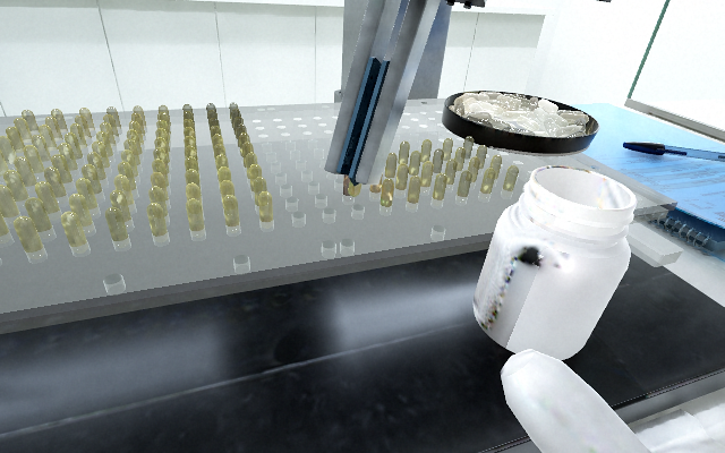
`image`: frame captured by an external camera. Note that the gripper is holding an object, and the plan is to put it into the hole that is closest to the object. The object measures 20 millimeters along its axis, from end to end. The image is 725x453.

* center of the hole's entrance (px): (358, 207)
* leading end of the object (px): (353, 196)
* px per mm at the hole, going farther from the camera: 1.0
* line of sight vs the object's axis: 68°
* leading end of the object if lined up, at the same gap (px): (359, 196)
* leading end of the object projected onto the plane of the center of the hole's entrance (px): (352, 207)

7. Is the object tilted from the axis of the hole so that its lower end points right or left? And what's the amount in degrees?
7° left
